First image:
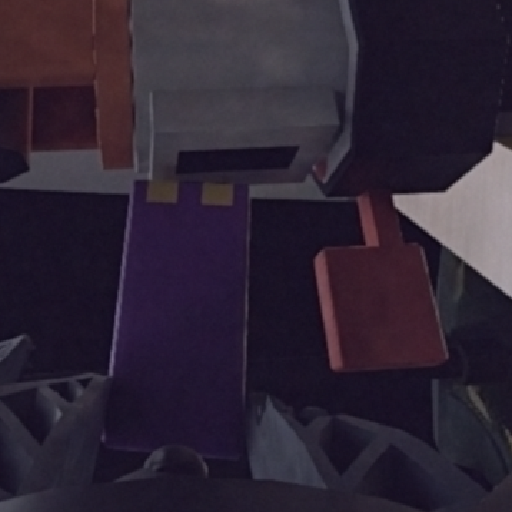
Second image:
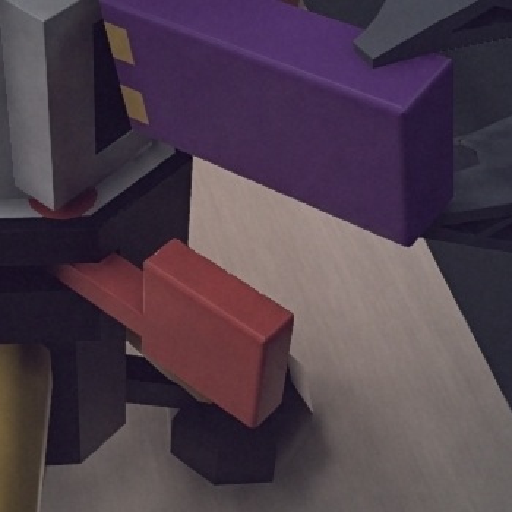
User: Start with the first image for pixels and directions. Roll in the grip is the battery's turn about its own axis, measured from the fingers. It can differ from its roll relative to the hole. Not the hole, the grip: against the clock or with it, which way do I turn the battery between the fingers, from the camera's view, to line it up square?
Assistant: with
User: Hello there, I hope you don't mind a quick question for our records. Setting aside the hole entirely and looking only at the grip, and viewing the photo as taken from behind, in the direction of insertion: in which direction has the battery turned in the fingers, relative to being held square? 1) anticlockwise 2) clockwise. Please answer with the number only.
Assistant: 1
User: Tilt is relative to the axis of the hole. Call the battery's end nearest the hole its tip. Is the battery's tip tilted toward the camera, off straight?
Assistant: No.
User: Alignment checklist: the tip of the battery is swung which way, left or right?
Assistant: right
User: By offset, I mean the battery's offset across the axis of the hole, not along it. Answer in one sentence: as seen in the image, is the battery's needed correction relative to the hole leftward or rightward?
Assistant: Its needed correction is rightward.
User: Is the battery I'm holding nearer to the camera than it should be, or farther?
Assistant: It's farther than it should be.
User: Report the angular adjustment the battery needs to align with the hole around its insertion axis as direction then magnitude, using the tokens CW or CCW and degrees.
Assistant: CW 7.6
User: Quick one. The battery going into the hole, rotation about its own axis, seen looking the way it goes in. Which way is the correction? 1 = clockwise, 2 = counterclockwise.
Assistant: 1
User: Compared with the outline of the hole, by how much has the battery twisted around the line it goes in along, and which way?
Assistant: Anticlockwise, 7.6°.
